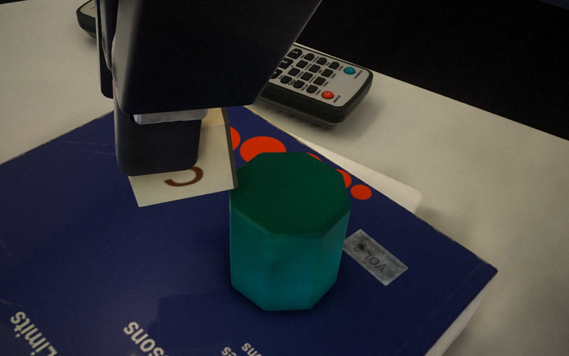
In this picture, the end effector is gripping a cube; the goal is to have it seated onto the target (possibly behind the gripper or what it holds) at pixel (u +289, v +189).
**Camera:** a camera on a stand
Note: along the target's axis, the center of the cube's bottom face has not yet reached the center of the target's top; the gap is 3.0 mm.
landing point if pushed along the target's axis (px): [184, 171]
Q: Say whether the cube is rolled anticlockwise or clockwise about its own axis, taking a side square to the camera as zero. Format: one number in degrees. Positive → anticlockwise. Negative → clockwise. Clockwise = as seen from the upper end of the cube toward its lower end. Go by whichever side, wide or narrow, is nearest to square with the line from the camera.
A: -3
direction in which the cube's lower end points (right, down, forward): [0.03, 0.65, 0.76]
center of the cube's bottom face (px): [183, 164]
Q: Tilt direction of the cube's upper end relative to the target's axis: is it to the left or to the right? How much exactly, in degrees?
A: left, 5 degrees
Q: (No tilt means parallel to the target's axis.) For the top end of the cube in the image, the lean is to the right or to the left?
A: left
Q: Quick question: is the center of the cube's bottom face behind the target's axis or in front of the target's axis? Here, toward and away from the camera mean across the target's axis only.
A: behind
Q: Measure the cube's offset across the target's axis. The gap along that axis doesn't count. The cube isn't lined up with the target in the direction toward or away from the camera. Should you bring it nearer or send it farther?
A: Nearer
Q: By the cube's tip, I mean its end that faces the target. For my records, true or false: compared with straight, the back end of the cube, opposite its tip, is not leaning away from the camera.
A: True
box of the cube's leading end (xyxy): [132, 126, 238, 208]
